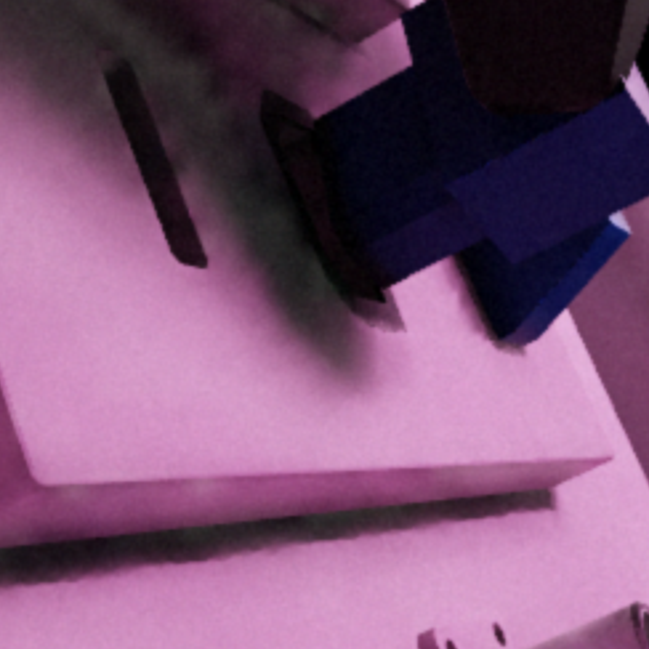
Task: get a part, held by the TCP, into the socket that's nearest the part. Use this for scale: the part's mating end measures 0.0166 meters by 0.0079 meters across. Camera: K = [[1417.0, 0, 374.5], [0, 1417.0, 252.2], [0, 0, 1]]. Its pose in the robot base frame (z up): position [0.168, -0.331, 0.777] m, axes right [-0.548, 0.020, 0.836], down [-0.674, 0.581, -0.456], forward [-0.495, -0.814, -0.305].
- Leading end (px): (345, 195)
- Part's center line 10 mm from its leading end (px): (445, 142)
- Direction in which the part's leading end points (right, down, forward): [-0.85, 0.44, 0.30]
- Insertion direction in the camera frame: [-0.84, 0.46, 0.31]
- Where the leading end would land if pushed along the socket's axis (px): (324, 207)
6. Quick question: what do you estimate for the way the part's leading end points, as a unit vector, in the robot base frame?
[0.02, 0.00, -1.00]
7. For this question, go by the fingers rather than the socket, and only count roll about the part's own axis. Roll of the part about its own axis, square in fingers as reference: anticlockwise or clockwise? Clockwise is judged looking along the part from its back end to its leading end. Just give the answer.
Clockwise
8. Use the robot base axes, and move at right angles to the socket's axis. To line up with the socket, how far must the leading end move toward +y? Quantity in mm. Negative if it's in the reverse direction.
-0.6
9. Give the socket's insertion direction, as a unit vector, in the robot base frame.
[0.00, 0.00, -1.00]
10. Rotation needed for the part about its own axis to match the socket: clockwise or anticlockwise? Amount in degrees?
Anticlockwise, 27 degrees
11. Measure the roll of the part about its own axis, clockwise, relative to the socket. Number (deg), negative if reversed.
27
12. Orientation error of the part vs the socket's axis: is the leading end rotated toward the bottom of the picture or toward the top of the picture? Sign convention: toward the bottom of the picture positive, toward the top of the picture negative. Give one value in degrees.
-1
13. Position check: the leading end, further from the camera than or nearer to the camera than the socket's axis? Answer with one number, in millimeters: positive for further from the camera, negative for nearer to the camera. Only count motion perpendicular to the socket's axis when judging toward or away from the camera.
-0.7
